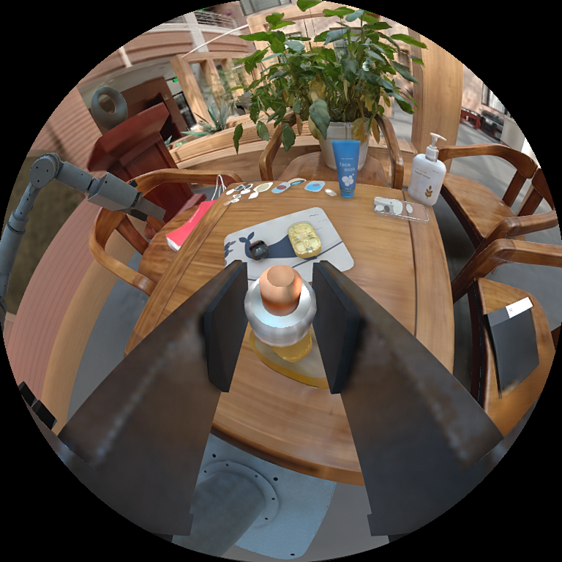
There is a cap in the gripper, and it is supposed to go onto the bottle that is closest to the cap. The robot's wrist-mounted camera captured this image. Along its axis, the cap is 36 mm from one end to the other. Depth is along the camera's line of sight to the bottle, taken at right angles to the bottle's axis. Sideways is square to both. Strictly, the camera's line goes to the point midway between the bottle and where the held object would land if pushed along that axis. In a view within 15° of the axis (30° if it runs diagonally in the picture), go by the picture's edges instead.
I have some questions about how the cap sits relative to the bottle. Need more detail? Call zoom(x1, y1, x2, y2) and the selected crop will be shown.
zoom(190, 230, 340, 380)
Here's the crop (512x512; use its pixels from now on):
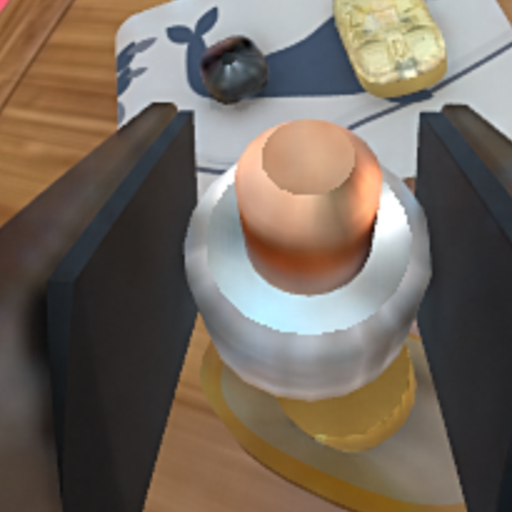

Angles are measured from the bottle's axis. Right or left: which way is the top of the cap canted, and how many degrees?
Right, 11.2 degrees

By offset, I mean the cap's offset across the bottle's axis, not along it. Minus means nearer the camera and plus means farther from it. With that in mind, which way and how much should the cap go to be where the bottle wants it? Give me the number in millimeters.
-3.4 mm

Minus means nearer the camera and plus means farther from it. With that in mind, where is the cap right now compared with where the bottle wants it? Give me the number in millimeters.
+3.4 mm
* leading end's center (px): (308, 298)
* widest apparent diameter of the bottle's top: 141 px
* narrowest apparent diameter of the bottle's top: 130 px
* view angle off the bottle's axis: 18.7 deg
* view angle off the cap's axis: 22.8 deg
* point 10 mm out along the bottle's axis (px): (328, 352)
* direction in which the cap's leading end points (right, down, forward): [0.00, 0.55, 0.84]
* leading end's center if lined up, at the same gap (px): (309, 322)
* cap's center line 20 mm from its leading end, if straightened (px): (272, 236)
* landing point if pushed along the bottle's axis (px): (338, 347)
